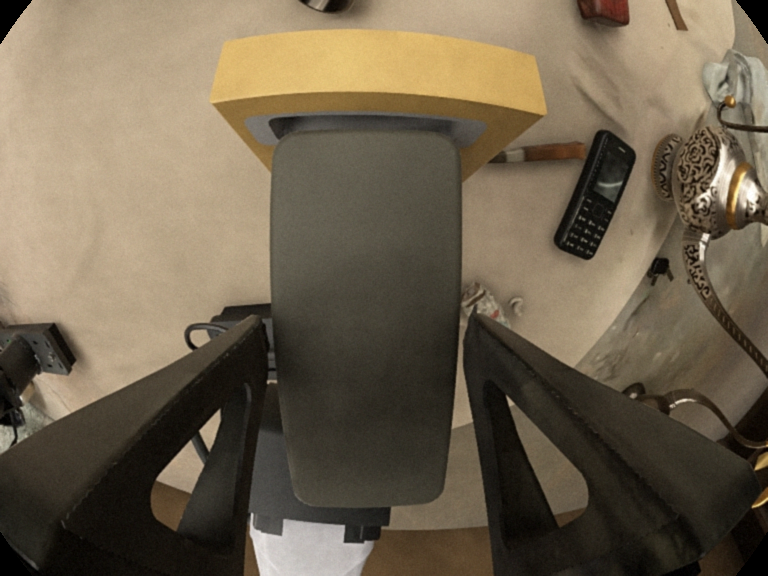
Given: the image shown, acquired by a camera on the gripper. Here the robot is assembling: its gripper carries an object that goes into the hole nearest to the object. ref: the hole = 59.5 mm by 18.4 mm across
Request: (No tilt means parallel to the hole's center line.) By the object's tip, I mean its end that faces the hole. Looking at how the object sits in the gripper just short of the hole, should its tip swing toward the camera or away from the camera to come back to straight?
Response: Its tip should swing 4° away from the camera.

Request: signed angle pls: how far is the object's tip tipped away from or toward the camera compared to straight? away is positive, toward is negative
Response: -4°

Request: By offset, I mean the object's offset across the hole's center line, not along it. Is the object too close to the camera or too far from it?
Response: Too close

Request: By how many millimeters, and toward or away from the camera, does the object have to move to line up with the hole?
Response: 5 mm away from the camera.

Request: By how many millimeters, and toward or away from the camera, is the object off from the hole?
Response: 5 mm toward the camera.
